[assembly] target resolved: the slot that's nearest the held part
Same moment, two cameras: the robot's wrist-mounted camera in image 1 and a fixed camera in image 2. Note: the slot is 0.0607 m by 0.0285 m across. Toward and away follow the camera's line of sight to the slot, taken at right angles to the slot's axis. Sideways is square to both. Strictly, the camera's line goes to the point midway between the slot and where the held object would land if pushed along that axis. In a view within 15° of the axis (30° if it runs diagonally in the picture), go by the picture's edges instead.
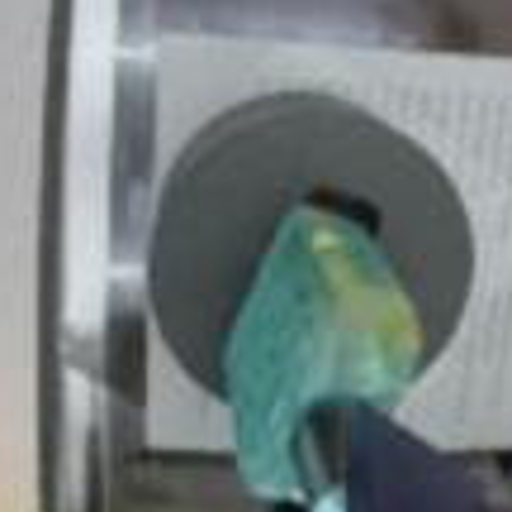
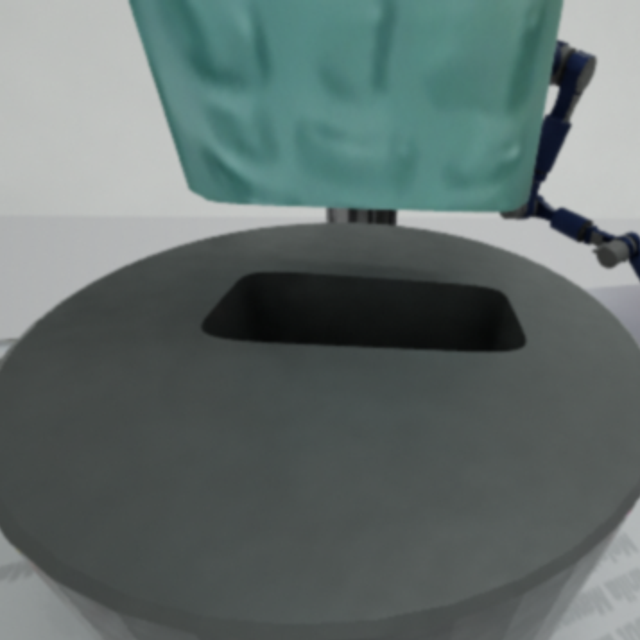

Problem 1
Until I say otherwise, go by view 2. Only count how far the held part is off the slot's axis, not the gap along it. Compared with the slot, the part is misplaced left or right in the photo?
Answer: Left
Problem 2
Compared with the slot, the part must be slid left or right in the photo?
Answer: Right
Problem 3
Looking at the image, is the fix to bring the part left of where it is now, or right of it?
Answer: The fix is to bring it right.
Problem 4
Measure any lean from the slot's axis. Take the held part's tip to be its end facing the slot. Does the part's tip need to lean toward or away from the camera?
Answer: It needs to lean toward the camera.
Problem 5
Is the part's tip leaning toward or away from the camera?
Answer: It's leaning away from the camera.
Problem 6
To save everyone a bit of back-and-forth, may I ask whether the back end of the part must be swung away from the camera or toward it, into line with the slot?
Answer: Away
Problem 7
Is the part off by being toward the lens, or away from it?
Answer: Away from the lens, 10 mm.
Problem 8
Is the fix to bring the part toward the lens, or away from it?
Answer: Toward the lens, 10 mm.
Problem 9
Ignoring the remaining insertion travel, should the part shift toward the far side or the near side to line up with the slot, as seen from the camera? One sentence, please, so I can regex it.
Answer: It should shift toward the near side.
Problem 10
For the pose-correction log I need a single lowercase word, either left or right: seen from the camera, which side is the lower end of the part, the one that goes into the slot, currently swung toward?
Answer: right
